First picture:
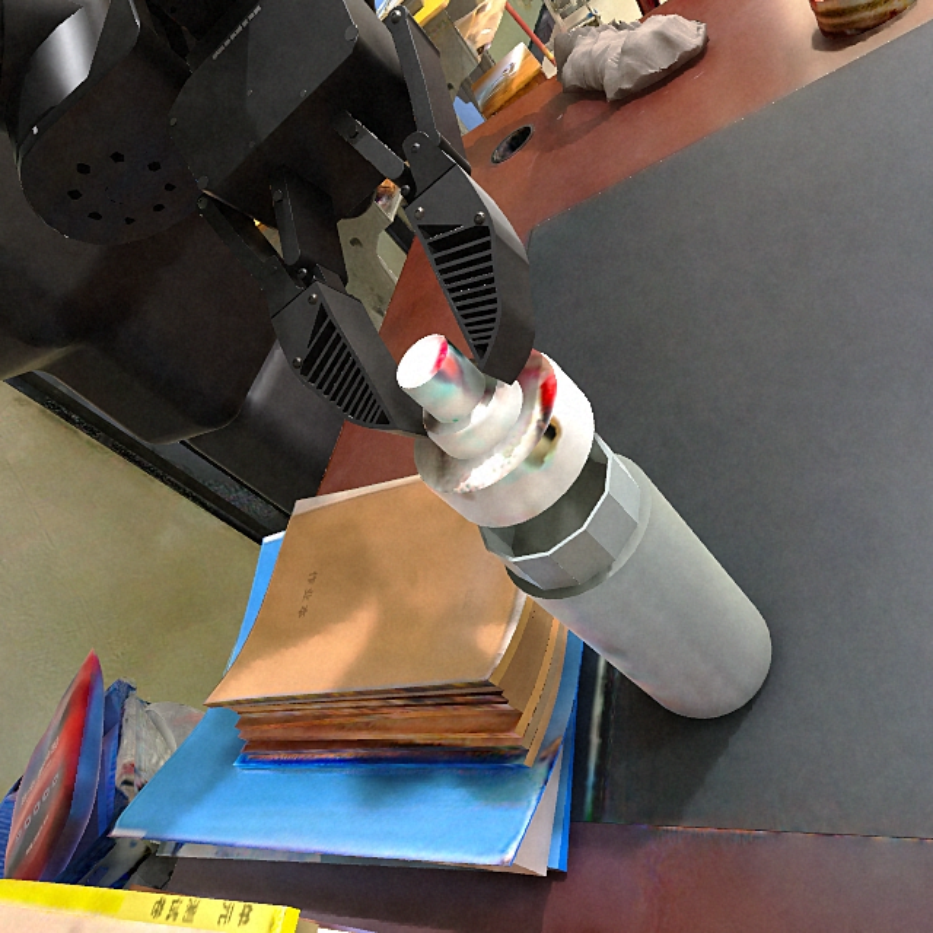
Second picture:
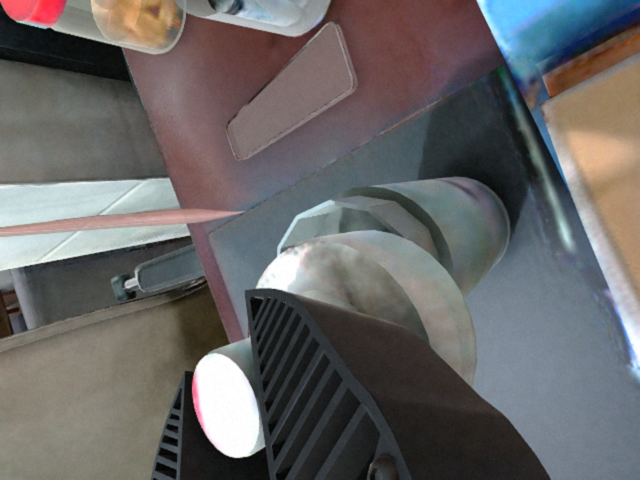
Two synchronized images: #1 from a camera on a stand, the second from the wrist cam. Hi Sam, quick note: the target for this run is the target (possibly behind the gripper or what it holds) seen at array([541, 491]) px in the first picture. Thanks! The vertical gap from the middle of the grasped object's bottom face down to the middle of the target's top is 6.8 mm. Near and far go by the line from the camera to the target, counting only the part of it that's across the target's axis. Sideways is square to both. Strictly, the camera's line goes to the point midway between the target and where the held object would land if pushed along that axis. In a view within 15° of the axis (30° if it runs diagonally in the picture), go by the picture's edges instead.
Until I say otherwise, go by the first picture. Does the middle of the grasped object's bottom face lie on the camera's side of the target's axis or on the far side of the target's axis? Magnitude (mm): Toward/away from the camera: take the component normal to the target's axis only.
Far side, 17.8 mm

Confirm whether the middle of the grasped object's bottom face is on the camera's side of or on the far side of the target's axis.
Far side

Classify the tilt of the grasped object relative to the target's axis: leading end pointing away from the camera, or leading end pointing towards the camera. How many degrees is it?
Away, 7 degrees
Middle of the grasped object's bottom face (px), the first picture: [516, 449]
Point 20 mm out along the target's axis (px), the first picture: [508, 458]
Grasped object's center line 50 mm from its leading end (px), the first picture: [431, 370]
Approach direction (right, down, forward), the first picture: [0.60, 0.56, 0.57]
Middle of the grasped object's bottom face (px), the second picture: [371, 333]
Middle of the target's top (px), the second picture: [340, 284]
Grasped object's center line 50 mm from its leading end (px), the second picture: [242, 395]
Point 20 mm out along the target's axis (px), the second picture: [305, 302]
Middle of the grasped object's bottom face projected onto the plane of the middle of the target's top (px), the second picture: [381, 325]
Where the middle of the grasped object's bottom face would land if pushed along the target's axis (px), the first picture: [526, 460]

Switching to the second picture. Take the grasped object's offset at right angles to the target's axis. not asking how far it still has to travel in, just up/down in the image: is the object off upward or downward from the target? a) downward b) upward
a

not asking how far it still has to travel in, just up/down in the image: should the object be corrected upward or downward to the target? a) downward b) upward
b
